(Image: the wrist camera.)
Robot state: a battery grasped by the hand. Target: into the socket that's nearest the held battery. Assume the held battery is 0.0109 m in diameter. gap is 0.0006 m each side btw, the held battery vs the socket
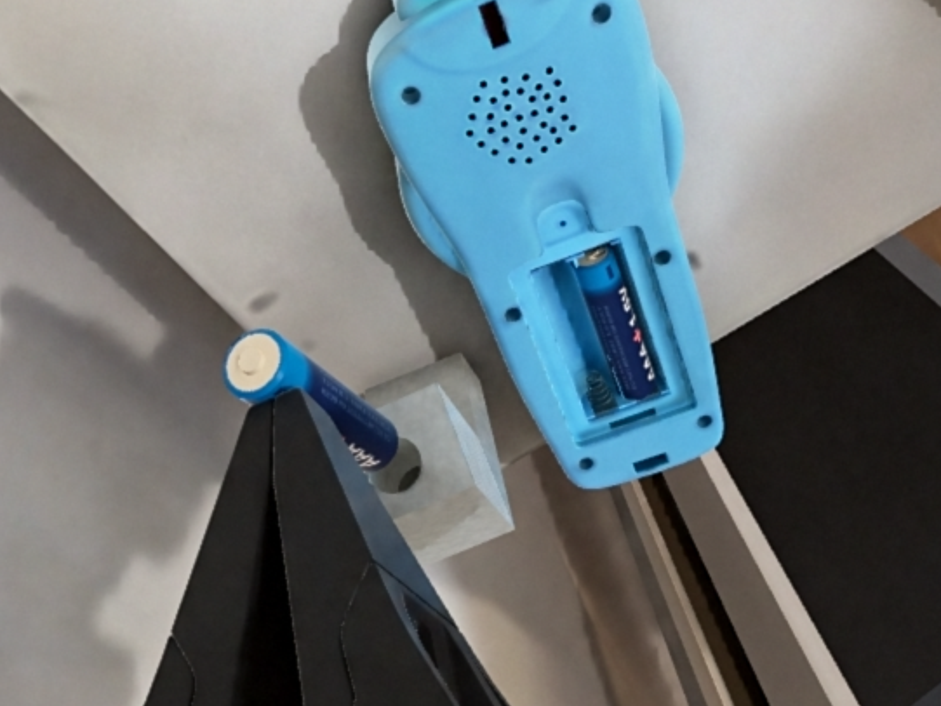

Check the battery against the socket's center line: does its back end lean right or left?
Left
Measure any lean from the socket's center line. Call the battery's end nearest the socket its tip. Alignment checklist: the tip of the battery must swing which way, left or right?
left
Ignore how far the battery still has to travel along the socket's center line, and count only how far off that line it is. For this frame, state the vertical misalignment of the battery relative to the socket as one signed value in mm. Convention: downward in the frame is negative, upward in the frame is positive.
-2.4 mm
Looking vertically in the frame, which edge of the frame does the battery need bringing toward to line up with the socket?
The top edge
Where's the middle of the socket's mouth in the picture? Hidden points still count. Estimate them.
(394, 464)
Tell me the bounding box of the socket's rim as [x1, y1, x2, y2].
[367, 437, 421, 493]
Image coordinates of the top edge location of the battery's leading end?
(372, 416)
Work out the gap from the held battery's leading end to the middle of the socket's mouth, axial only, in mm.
23.1
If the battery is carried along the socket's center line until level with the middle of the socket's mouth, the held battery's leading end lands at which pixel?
(407, 475)
